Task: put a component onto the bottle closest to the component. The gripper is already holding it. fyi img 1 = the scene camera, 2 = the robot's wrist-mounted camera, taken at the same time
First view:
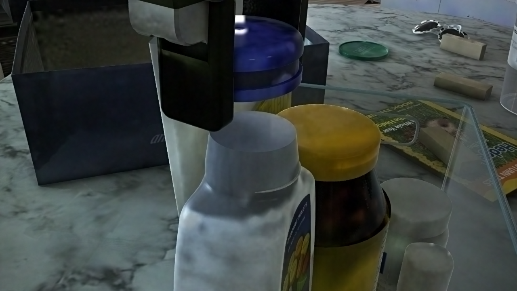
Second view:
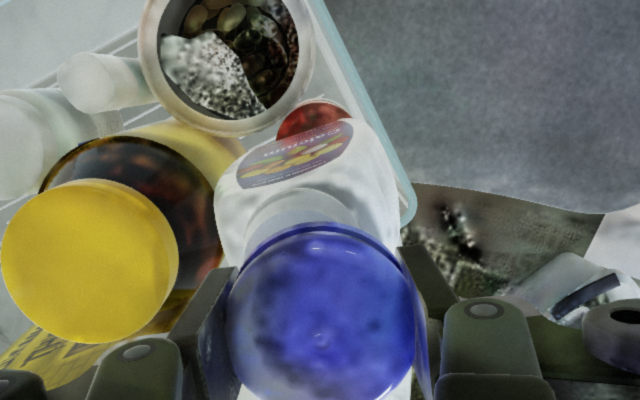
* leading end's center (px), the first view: [239, 76]
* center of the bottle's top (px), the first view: [252, 129]
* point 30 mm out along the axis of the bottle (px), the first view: [254, 46]
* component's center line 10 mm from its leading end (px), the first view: [239, 46]
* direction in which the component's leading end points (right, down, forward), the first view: [-0.01, 0.87, 0.49]
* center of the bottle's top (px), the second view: [301, 265]
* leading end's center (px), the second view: [321, 306]
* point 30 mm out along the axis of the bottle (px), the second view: [296, 317]
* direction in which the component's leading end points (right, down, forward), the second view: [0.00, -0.25, 0.97]
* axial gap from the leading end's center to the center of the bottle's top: 21 mm
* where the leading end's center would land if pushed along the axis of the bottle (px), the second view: [320, 272]
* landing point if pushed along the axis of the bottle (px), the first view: [239, 133]
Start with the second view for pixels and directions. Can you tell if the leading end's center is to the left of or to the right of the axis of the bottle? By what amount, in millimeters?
5 mm right
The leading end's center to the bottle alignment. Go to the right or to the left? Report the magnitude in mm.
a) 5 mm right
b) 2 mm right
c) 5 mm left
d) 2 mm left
c
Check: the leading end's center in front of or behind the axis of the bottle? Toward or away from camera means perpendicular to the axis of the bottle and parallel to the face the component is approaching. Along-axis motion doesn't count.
behind
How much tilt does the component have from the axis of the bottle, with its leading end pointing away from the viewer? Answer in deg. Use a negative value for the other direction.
-0.9
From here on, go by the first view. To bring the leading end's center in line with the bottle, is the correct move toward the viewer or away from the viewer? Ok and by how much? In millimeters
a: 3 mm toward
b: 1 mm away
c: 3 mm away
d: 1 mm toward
c
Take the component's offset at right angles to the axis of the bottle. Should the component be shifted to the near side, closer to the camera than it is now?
No
